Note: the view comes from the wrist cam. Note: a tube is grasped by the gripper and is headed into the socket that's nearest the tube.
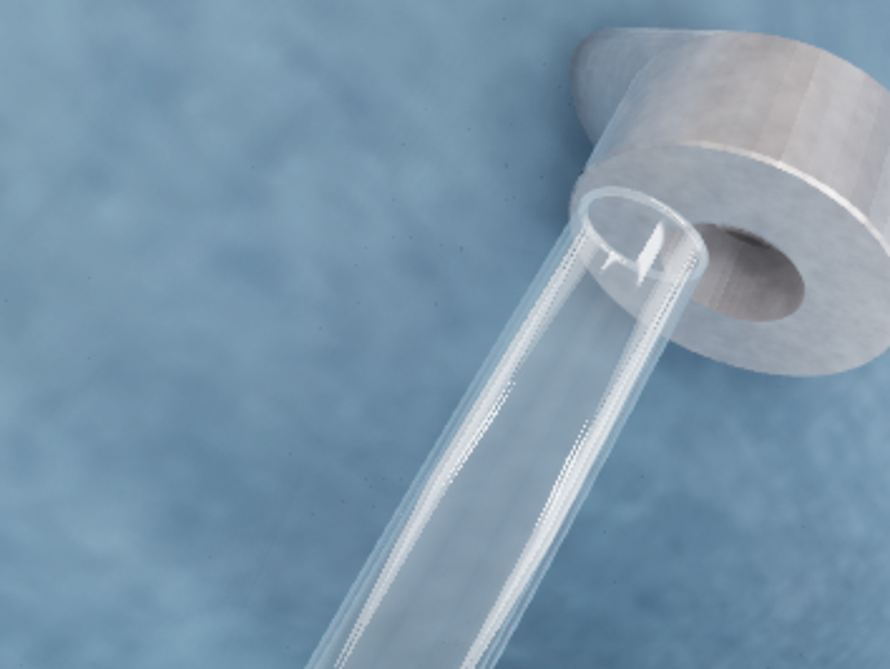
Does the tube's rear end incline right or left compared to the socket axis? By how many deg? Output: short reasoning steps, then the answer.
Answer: Leading end at [644, 233]
50 mm back along its center line: [470, 542]
If it were straight, that would be at [493, 546]
The difference has a component of 24.4 px left
At about 8.13 px/mm, that's 24.4 / 8.13 = 3.0 mm
Its rear end leans asin(3.0 / 50) = 3° that way, so its leading end points right
Final answer: Left, 3 degrees

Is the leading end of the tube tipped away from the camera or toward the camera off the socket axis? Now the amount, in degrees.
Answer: Toward, 5 degrees

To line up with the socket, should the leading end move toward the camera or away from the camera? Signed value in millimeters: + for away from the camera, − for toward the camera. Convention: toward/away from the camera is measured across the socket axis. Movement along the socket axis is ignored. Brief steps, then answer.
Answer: Leading end at [644, 233], socket at [731, 274]
Gap along the axis ≈ 5.0 mm
Pushed straight in, it lands at [656, 207]
Its miss has a component of 30.6 px toward the camera
Scale that way ≈ 3.88 px/mm
Offset = 30.6 / 3.88 = 7.9 mm
Final answer: 7.9
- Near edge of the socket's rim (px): [753, 233]
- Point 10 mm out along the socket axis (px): [710, 326]
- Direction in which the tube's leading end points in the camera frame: [0.46, -0.82, 0.33]
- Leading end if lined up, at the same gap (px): [721, 300]
